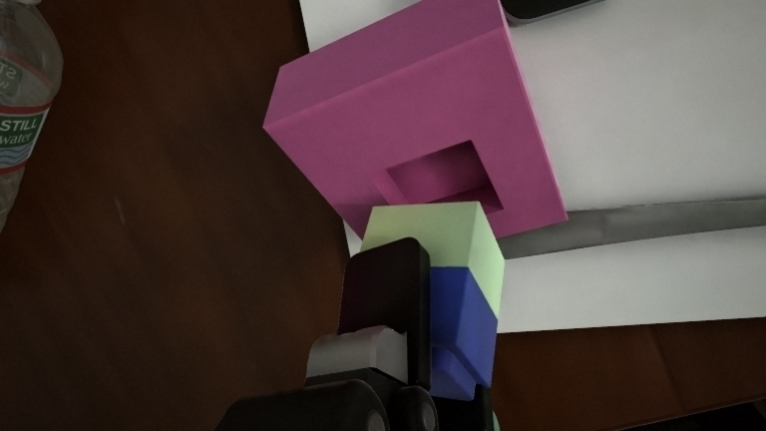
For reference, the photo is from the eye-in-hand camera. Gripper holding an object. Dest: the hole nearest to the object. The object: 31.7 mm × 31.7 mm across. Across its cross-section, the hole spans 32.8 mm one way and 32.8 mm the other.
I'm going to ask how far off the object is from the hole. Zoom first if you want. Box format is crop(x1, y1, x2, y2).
crop(350, 100, 620, 370)
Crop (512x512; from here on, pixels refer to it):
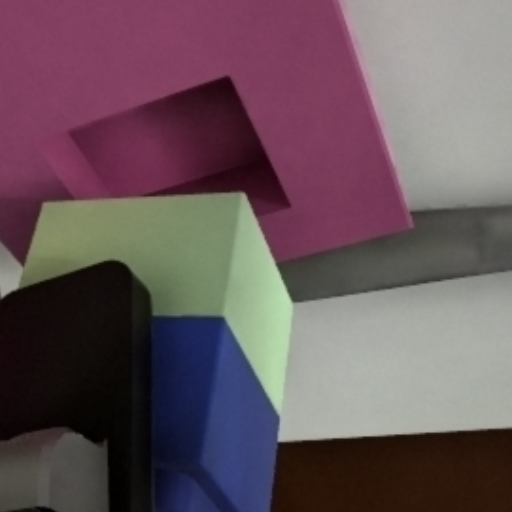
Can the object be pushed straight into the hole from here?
No. Tilt the object's rear end 12 degrees to the right and 7 degrees toward the viewer, pivoting on its leading end. Twist it 4 degrees anticlockwise, as seen from its rear end. Move the object 3.0 mm toward the viewer. Then guide it straight in.
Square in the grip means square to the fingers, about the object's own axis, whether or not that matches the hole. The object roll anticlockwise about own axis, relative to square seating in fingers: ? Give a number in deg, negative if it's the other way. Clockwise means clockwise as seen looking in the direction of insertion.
-7
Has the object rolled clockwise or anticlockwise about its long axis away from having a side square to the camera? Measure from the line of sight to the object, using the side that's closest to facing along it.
anticlockwise
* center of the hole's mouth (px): (166,175)
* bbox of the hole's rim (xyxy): [32, 74, 292, 256]
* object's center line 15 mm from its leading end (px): (154,338)
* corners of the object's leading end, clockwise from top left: (42,200), (245,190), (294,304), (115,303)
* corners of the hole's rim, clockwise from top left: (32,141), (229,74), (292,207), (116,256)
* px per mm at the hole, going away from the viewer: 4.1
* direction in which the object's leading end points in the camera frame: [0.23, -0.83, 0.51]
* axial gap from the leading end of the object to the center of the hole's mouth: 14.1 mm
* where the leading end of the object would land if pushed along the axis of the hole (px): (167,187)
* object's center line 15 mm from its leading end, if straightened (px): (176,334)
